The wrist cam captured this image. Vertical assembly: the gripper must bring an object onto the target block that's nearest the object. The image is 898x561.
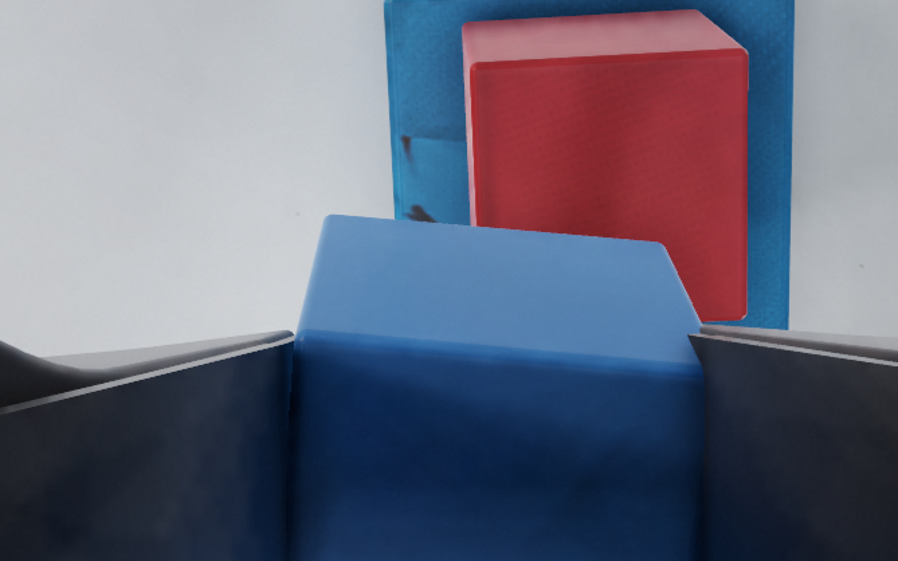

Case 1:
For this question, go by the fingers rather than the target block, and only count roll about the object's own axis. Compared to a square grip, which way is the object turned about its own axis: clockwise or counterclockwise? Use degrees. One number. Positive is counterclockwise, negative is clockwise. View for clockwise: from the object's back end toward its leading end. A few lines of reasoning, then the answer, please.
Across its leading end, its midline runs from (311,366) to (644,397)
Square in the fingers, that would run from (311,383) to (645,379)
So it's rolled about 6° clockwise
Final answer: -6
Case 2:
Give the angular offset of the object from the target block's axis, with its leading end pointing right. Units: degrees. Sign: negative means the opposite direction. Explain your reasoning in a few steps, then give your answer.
Leading end at (477,381)
20 mm back along its center line: (482,486)
If it were straight, that would be at (484,485)
The difference has a component of 1.9 px left
At about 13.23 px/mm, that's 1.9 / 13.23 = 0.1 mm
Its back end leans asin(0.1 / 20) = 0° that way
Final answer: 0
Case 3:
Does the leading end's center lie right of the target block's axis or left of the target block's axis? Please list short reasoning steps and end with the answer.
Leading end at (477,381), target block at (611,195)
Gap along the axis ≈ 30.2 mm
Pushed straight on, it lands at (468,271)
Its miss has a component of 156.1 px left
Scale that way ≈ 9.48 px/mm
Offset = 156.1 / 9.48 = 16.5 mm
Final answer: Left
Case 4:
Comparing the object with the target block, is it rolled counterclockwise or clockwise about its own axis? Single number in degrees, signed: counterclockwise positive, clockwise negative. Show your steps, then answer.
Across its leading end, its midline runs from (311,366) to (644,397)
Matched to the target block, that would run from (311,387) to (645,376)
So it's rolled about 8° clockwise
Final answer: -8
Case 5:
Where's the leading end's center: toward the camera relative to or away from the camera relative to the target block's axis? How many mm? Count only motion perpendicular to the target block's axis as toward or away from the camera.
Away, 4.9 mm
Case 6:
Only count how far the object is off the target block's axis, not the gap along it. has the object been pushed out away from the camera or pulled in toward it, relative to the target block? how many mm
pushed out away from the camera, 4.9 mm
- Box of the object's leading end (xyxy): [301, 210, 665, 545]
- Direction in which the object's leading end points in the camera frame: [0.07, -0.27, 0.96]
